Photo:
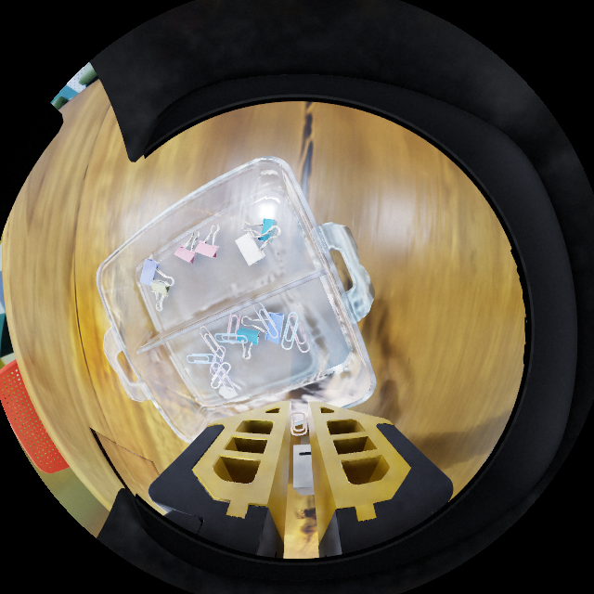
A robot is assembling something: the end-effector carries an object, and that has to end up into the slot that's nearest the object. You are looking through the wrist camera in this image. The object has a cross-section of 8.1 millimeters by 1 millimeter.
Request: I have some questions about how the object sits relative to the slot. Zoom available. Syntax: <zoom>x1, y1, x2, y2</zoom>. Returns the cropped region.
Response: <zoom>240, 390, 340, 490</zoom>
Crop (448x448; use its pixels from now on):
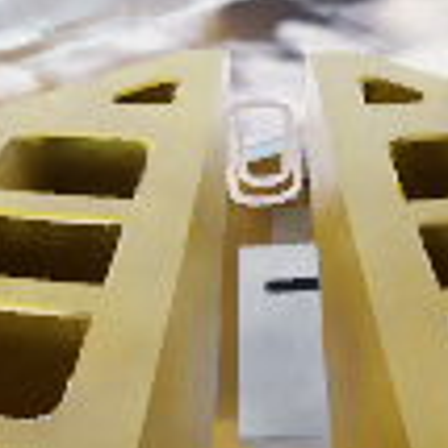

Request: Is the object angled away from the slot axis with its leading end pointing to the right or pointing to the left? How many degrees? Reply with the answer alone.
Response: left, 6°

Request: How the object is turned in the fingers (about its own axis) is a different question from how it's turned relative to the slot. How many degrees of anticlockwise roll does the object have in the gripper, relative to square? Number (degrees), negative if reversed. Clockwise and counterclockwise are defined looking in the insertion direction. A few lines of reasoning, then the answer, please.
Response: Across its leading end, its midline runs from [240, 204] to [291, 199]
Square in the fingers, that would run from [240, 202] to [291, 201]
So it's rolled about 6° anticlockwise
Answer: 6

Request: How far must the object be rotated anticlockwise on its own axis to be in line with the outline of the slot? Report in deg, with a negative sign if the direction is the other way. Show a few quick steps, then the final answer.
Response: Across its leading end, its midline runs from [240, 204] to [291, 199]
Matched to the slot, that would run from [240, 202] to [291, 201]
So it's rolled about 6° anticlockwise
Answer: -6

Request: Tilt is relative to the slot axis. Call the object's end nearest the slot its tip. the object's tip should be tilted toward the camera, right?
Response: yes

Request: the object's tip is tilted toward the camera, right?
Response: no
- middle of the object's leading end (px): [266, 201]
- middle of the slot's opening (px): [296, 285]
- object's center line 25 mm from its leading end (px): [263, 116]
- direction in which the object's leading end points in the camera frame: [0.02, 0.83, 0.55]
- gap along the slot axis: 32.7 mm
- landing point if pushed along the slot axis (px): [297, 284]
